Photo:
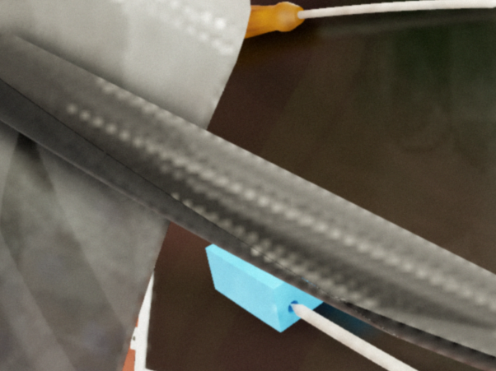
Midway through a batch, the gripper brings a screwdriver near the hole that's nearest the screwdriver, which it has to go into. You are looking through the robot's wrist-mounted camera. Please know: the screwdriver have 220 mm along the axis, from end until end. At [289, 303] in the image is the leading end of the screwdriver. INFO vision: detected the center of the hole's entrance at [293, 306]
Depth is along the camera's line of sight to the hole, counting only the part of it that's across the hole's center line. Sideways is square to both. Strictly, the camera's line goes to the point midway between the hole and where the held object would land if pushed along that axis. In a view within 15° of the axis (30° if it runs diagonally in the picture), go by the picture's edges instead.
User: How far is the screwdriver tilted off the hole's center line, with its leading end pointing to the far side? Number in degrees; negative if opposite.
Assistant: +1
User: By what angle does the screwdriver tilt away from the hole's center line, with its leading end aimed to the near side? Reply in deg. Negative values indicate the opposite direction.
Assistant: -1
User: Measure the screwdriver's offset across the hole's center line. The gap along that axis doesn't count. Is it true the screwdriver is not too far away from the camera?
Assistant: Yes
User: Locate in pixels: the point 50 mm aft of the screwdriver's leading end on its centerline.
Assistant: [385, 360]
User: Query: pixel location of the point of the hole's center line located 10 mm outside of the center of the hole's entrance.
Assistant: [310, 317]
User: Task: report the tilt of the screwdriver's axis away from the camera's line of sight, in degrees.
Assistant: 51°
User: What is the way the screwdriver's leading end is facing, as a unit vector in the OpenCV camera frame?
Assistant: [-0.76, -0.30, 0.57]
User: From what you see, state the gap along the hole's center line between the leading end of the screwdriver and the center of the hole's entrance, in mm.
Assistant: 0.1 mm
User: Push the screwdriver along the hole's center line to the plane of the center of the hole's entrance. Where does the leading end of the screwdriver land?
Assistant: [289, 303]
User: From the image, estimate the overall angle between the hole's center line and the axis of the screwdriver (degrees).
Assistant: 1°
